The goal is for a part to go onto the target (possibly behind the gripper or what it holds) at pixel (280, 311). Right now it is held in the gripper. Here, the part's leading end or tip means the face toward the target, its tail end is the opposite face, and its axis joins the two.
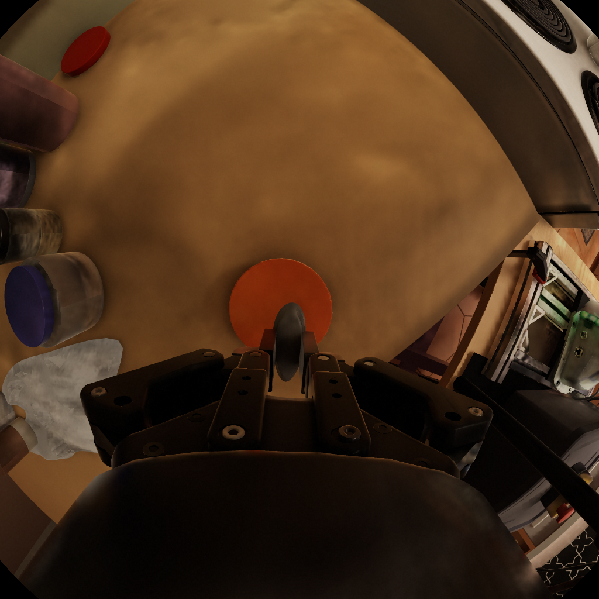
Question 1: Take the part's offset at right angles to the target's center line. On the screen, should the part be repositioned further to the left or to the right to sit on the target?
It should be repositioned further to the left.

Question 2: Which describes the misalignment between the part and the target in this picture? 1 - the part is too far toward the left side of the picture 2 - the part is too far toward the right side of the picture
2

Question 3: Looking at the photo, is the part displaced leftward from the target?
No

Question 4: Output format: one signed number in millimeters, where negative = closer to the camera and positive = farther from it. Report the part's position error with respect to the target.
6.6

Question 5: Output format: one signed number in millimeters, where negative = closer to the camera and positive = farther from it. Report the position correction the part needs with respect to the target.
-6.6

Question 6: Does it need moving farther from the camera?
No.
